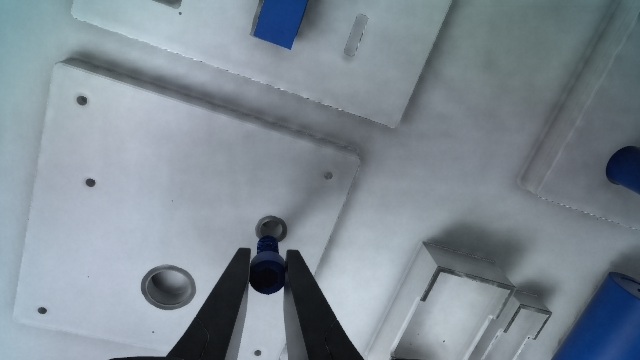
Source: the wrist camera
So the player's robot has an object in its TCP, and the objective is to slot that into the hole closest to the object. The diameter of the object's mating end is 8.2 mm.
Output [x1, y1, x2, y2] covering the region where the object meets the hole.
[210, 200, 310, 300]
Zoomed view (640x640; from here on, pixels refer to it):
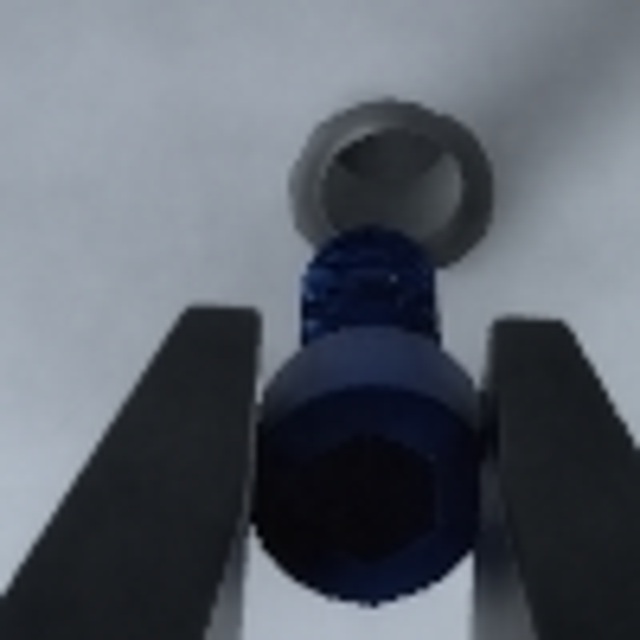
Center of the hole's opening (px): (392, 192)
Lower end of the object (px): (369, 284)
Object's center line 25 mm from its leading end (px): (369, 464)
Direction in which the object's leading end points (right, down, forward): [-0.11, -0.25, 0.96]
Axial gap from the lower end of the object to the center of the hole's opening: 3.8 mm
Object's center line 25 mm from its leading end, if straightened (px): (374, 520)
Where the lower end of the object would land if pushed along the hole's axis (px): (368, 253)

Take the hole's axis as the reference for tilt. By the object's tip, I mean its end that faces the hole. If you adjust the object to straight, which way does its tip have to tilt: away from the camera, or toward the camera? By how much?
Toward the camera, 8 degrees

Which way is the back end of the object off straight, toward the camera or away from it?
Toward the camera, by 8°.

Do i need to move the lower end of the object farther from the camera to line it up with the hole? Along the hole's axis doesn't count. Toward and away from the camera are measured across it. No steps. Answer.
No

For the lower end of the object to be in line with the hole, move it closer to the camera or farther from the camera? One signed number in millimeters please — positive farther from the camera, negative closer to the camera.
-4.3
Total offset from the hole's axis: 4.6 mm
